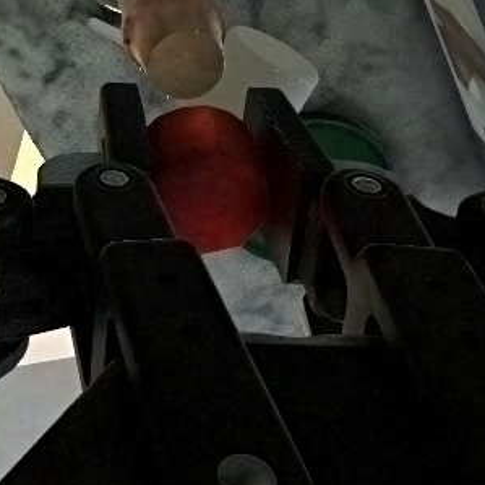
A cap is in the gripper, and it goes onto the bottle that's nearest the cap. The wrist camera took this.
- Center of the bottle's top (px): (185, 66)
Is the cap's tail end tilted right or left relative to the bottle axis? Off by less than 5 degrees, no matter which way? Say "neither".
neither
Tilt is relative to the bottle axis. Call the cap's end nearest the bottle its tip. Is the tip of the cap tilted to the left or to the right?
The tip is tilted to the right.
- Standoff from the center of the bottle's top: 32.4 mm
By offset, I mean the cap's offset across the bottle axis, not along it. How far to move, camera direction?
1.9 mm toward the camera.
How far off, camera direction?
1.9 mm too far from the camera.
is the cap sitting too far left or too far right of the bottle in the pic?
too far left
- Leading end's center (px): (193, 156)
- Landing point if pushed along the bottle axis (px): (170, 78)
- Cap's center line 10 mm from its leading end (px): (201, 190)
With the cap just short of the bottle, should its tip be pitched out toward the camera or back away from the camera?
Back away from the camera
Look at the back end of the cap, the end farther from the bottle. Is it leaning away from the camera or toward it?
Away
